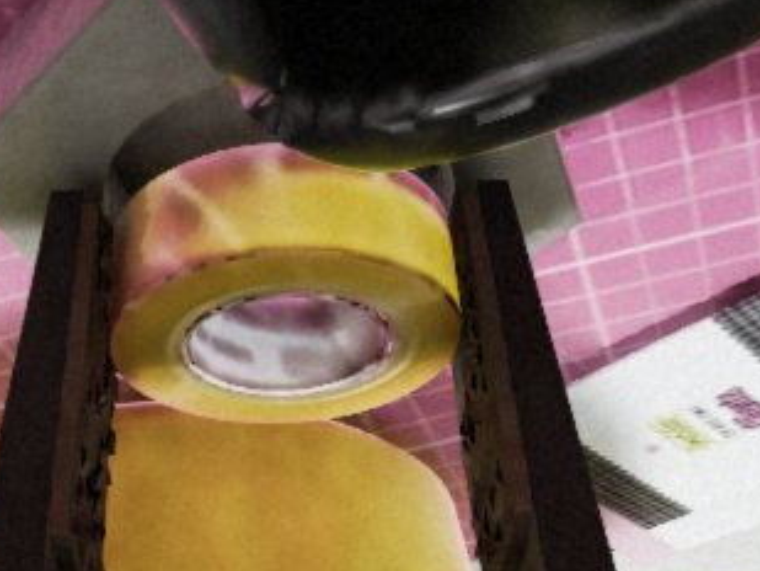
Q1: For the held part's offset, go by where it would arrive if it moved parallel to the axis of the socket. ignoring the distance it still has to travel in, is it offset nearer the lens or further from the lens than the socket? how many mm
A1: further from the lens, 2.3 mm
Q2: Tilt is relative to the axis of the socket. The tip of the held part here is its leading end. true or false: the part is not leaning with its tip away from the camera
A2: true
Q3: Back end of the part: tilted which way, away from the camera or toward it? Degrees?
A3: Away from the camera, 5°
